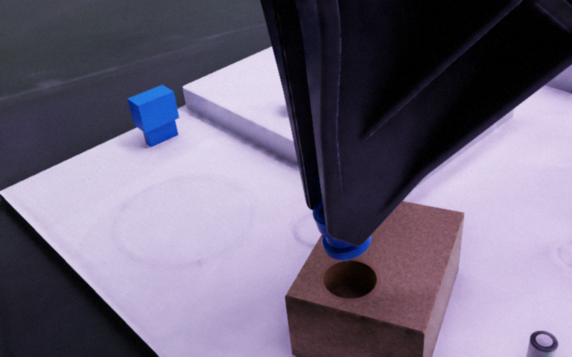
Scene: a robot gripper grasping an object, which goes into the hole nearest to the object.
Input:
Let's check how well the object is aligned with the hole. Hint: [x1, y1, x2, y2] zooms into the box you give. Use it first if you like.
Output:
[280, 200, 420, 340]
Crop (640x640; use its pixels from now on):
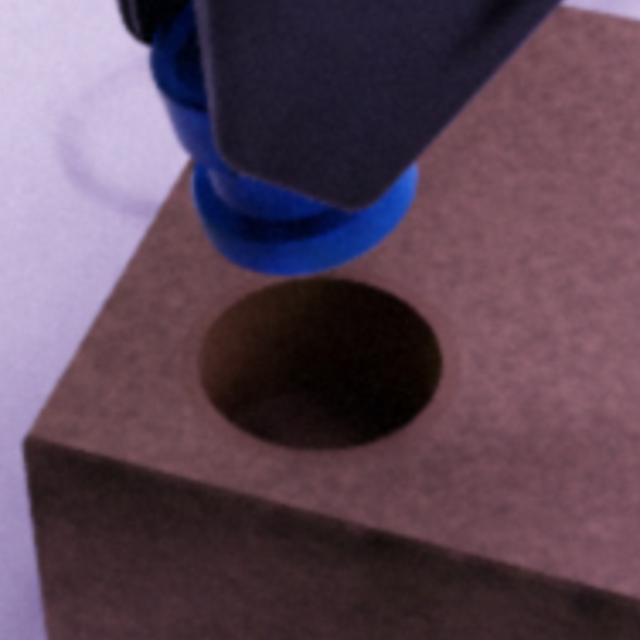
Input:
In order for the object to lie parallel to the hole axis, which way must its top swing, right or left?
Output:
right
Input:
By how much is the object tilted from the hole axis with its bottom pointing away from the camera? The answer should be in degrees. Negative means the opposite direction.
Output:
5
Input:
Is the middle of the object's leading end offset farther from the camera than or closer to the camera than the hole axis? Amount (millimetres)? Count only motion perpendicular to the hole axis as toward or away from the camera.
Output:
0.5 mm closer
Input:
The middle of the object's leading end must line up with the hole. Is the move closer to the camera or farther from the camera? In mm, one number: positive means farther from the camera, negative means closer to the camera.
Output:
0.5
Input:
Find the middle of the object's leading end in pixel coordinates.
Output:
(309, 195)
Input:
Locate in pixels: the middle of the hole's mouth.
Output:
(319, 361)
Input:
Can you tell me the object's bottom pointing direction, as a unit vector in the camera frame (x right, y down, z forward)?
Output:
[0.31, 0.74, 0.60]
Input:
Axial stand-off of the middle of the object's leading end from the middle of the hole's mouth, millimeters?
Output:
15.5 mm
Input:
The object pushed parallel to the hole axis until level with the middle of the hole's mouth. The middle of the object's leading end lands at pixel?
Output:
(316, 366)
